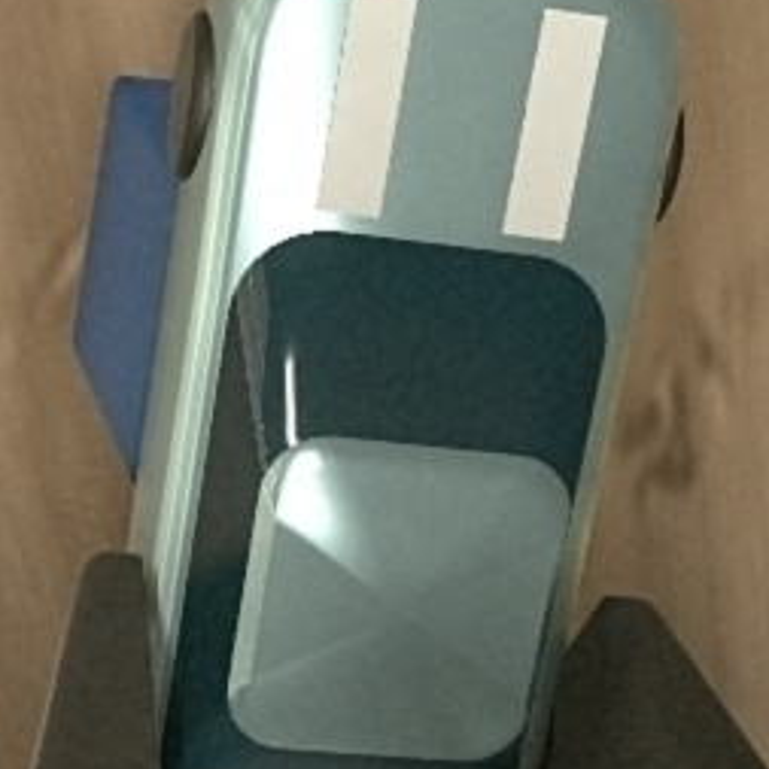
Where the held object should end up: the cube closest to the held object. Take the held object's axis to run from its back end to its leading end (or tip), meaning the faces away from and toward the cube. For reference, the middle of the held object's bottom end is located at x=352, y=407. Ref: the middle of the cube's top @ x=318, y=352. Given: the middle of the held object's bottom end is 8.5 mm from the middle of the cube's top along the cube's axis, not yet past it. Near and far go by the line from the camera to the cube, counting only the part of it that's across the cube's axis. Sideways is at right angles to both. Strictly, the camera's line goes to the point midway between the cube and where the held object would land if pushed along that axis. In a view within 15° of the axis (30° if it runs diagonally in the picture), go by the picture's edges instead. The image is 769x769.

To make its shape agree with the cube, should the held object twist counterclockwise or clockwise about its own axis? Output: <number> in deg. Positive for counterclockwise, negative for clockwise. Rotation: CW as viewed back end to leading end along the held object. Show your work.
Across its leading end, its midline runs from x=128, y=383 to x=566, y=429
Matched to the cube, that would run from x=127, y=387 to x=567, y=425
So it's rolled about 1° clockwise
=> 1
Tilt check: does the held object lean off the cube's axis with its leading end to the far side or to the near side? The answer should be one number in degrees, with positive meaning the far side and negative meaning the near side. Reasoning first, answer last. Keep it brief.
If it were straight, the held object would be seen about 34° from end-on
It's seen about 21° from end-on
Its back end leans 34 - 21 = 13° to the near side, so its leading end points to the far side
=> 13
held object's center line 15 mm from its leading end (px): x=401, y=474
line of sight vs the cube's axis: 32°
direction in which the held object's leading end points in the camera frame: [-0.15, -0.28, 0.95]
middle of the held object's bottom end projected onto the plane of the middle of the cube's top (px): x=316, y=354
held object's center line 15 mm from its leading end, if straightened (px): x=426, y=514
